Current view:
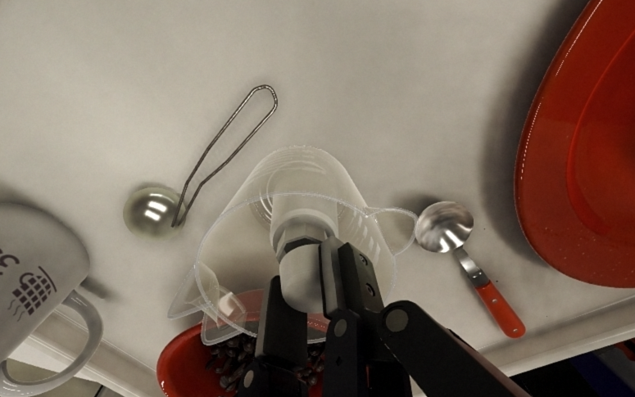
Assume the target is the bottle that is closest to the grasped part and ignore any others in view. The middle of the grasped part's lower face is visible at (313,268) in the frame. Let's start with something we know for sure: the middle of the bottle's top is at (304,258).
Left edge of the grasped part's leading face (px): (279,269)
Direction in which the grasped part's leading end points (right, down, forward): [-0.04, -0.61, 0.79]
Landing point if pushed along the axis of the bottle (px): (313,265)
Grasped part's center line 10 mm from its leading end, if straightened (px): (314,284)

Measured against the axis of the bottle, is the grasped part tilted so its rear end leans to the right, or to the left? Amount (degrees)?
Right, 1°

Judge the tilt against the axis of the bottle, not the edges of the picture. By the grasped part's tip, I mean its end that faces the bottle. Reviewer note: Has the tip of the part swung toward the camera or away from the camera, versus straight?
The tip has swung 8° toward the camera.

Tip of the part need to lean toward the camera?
No

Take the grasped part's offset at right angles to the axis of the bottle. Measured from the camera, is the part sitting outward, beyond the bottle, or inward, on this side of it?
Outward
